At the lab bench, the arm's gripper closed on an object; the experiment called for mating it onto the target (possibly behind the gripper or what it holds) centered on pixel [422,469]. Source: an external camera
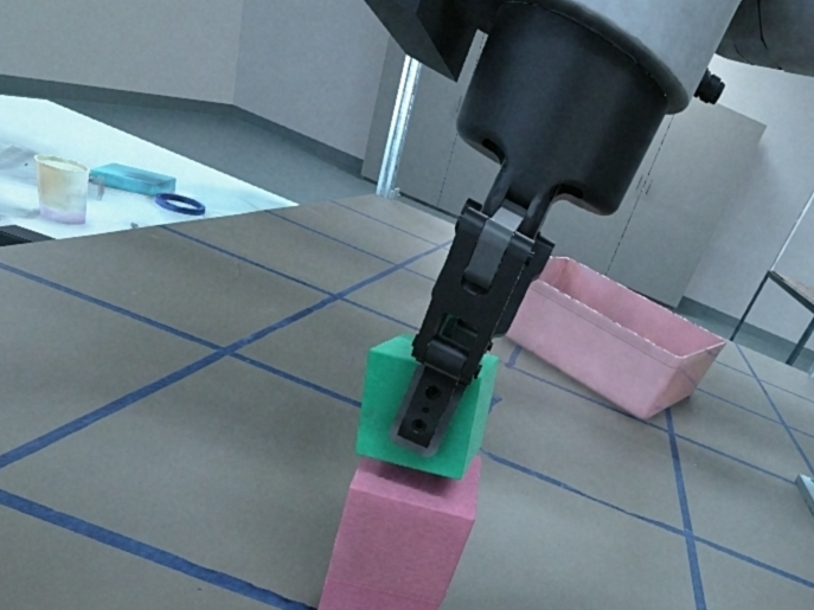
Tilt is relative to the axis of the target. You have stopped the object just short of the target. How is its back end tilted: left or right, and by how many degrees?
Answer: Left, 7°

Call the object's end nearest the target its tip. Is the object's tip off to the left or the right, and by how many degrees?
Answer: The right, 7°

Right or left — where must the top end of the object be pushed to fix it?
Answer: It must be pushed to the right.

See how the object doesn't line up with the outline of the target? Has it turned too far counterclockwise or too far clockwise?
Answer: clockwise

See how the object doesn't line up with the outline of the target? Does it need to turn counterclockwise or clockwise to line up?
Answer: counterclockwise

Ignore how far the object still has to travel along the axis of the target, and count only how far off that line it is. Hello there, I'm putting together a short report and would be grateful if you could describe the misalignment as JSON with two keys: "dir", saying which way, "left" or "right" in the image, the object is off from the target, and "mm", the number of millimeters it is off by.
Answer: {"dir": "left", "mm": 2.9}

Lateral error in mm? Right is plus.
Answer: -2.9 mm

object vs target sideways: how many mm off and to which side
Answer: 2.9 mm, left

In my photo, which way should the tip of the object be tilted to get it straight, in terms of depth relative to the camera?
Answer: Away from the camera

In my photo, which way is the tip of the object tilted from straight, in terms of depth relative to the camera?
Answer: Toward the camera

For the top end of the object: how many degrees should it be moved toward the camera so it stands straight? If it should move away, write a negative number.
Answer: +9°
